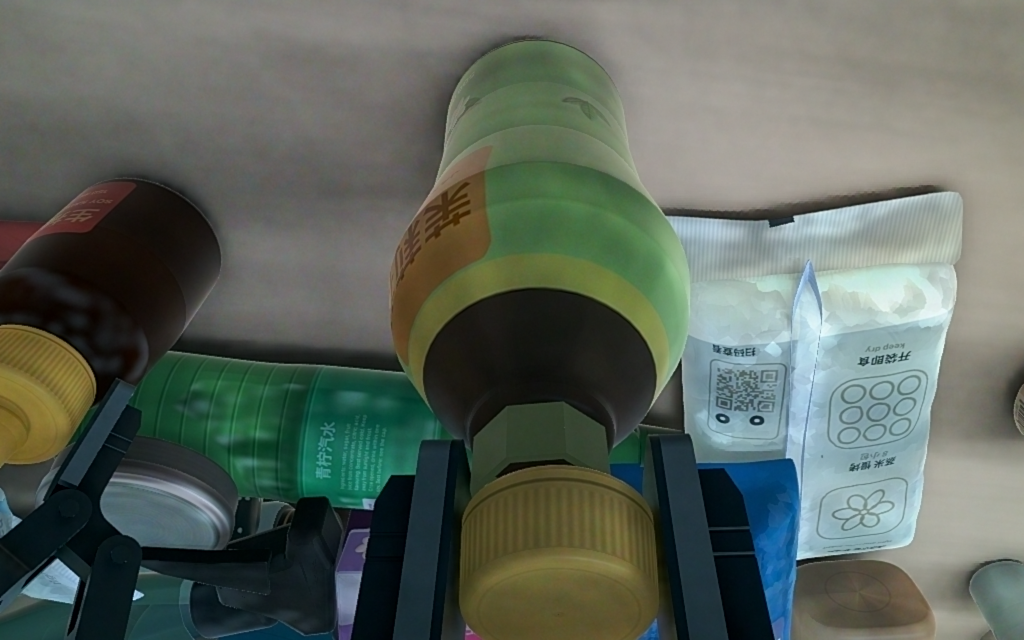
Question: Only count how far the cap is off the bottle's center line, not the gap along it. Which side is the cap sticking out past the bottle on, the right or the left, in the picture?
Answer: right

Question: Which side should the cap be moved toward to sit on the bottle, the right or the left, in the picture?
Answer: left

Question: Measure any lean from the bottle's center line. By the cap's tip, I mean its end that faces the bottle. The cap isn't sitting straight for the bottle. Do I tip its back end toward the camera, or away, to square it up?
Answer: Toward

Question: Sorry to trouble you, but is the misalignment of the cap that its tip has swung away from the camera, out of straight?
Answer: No

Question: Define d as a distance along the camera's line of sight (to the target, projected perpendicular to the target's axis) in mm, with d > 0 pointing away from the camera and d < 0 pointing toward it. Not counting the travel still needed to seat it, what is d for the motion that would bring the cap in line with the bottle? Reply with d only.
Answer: 3
